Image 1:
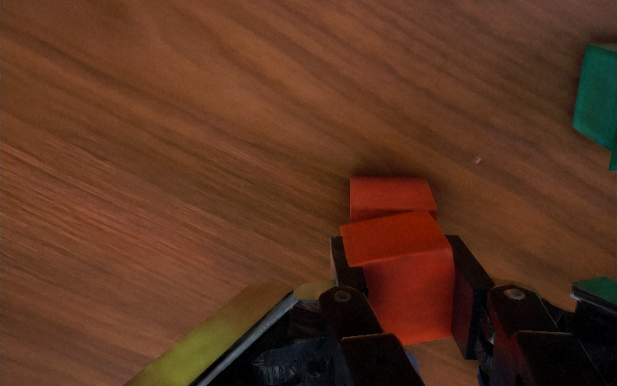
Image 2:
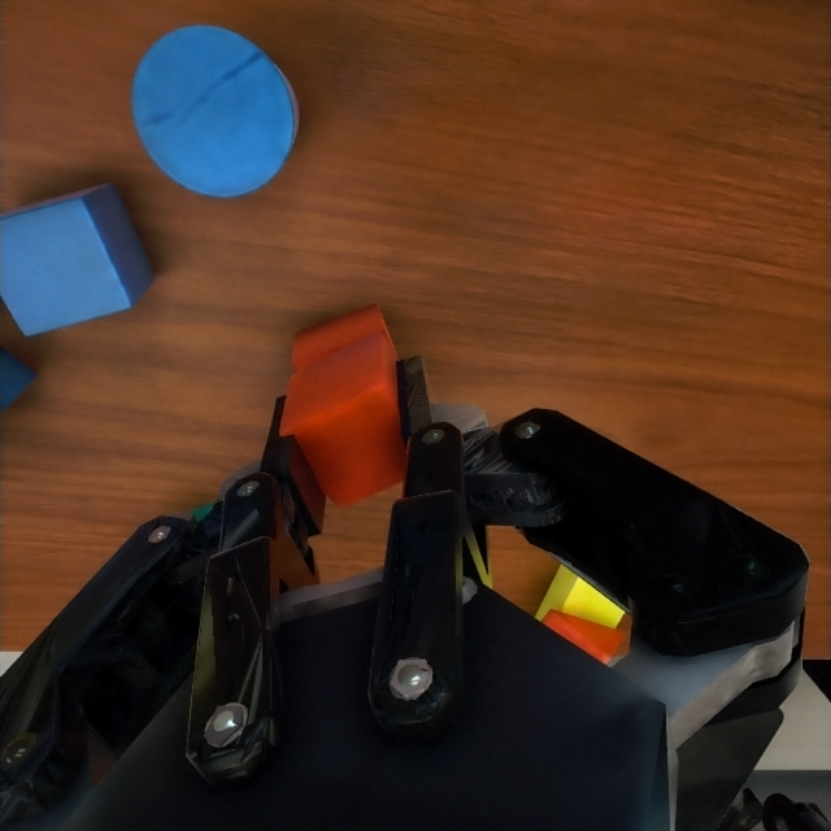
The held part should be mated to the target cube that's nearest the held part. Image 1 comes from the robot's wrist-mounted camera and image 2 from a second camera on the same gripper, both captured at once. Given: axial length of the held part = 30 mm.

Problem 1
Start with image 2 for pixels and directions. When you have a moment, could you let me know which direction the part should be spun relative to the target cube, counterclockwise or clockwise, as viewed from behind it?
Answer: Clockwise

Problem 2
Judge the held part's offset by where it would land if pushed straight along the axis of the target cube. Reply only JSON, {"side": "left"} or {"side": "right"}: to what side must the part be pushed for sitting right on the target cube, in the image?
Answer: {"side": "left"}

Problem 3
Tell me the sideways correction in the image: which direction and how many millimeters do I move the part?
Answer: Left, 1.0 mm

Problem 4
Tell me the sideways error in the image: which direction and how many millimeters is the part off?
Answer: Right, 1.0 mm

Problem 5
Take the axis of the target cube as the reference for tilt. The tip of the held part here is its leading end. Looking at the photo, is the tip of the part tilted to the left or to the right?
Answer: To the right.

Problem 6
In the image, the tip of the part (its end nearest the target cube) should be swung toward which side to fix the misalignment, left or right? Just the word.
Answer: left

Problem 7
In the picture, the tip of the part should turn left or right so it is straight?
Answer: left

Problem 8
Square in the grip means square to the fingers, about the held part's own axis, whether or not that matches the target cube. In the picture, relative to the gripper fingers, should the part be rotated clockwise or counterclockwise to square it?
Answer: It should be rotated clockwise.

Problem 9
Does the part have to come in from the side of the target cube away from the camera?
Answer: No

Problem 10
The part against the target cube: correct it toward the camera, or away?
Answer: away

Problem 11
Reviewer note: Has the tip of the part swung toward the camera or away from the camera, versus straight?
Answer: The tip has swung 5° toward the camera.
